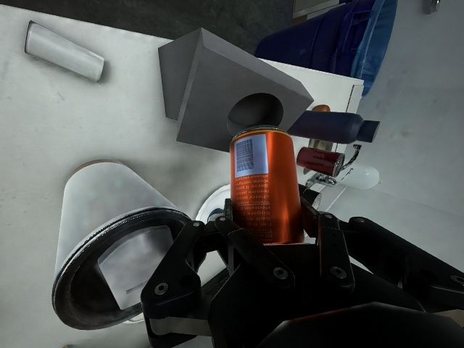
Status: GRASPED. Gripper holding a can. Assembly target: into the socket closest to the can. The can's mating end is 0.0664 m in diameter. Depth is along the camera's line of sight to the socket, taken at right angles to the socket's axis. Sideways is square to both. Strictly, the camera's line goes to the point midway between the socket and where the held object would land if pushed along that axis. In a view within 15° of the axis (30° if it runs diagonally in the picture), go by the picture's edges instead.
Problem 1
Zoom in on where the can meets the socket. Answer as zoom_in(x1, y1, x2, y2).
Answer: zoom_in(150, 50, 390, 290)
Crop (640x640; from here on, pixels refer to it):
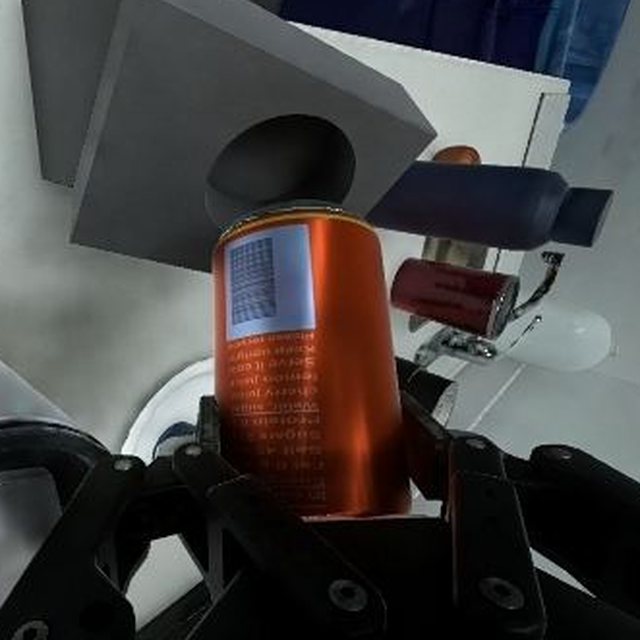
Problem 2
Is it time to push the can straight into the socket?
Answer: No. Tilt the can's back end 14° right and 16° towards the camera, pivoting on its leading end. Shift the can 1.2 mm right. Then slide it straight in.
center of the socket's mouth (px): [279, 188]
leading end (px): [292, 233]
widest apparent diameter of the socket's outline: 159 px
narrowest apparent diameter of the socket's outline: 119 px
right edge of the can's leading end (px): [362, 222]
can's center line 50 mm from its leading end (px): [299, 353]
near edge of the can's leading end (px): [274, 199]
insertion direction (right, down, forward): [-0.14, -0.82, 0.56]
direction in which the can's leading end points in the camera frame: [-0.01, -0.97, 0.25]
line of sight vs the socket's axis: 41°
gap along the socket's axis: 28.5 mm
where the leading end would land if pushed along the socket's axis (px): [276, 188]
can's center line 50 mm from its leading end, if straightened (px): [326, 333]
